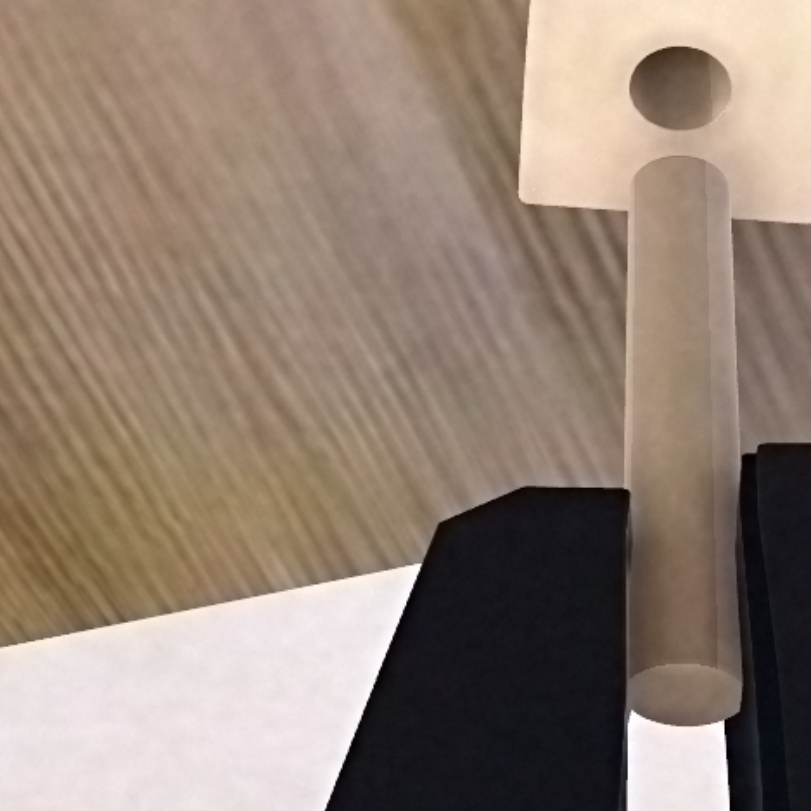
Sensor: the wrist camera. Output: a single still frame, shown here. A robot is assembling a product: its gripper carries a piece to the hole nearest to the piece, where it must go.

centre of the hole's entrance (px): (680, 90)
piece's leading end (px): (679, 187)
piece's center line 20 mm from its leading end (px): (681, 377)
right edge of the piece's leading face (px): (729, 186)
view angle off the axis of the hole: 34.4°
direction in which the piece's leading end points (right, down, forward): [0.05, -0.66, 0.75]
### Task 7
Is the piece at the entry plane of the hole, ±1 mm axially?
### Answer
no
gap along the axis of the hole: 15.2 mm
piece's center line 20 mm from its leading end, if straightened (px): (685, 346)
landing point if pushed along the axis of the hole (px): (675, 87)
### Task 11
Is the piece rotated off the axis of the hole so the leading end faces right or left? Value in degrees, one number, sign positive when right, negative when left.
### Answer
1.1
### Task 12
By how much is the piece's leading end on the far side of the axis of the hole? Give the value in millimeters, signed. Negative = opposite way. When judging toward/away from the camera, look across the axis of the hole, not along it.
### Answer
-0.3
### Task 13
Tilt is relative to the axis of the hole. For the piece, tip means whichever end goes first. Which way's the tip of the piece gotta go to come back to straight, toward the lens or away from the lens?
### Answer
Away
